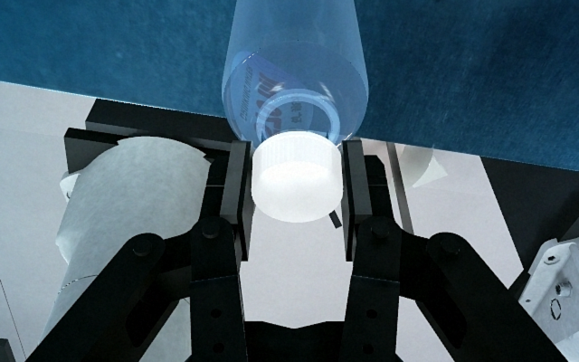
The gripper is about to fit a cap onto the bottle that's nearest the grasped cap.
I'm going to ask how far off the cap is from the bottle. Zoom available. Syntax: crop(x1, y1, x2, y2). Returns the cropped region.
crop(230, 50, 390, 210)
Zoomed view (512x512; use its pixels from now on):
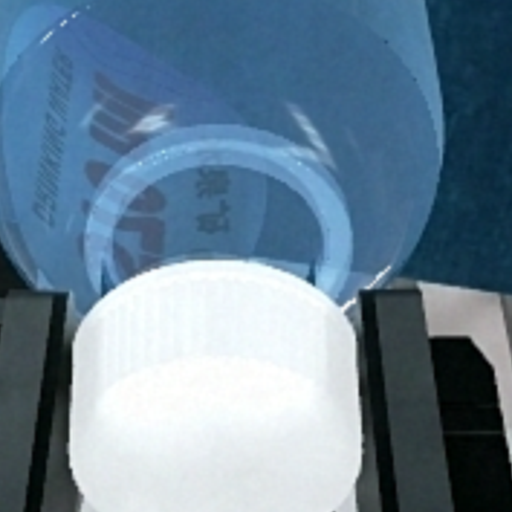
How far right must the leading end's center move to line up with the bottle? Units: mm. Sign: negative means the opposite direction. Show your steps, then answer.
Leading end at (215, 365), bottle at (218, 254)
Gap along the axis ≈ 17.4 mm
Pushed straight on, it lands at (215, 268)
Its miss has a component of 3.2 px left
Scale that way ≈ 8.48 px/mm
Offset = 3.2 / 8.48 = 0.4 mm
Final answer: 0.4
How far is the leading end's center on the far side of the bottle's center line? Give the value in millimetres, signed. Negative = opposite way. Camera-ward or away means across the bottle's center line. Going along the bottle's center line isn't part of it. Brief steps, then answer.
Leading end at (215, 365), bottle at (218, 254)
Gap along the axis ≈ 17.4 mm
Pushed straight on, it lands at (215, 268)
Its miss has a component of 13.7 px away from the camera
Scale that way ≈ 6.74 px/mm
Offset = 13.7 / 6.74 = 2.0 mm
Final answer: 2.0
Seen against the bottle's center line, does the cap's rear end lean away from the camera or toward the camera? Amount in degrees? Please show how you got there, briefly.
Leading end at (215, 365)
10 mm back along its center line: (215, 432)
If it were straight, that would be at (215, 426)
The difference has a component of 6.1 px away from the camera
At about 6.81 px/mm, that's 6.1 / 6.81 = 0.9 mm
Its rear end leans asin(0.9 / 10) = 5° that way, so its leading end points toward the camera
Final answer: Away, 5°
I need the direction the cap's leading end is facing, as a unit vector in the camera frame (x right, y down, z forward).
[0.01, -0.75, 0.67]
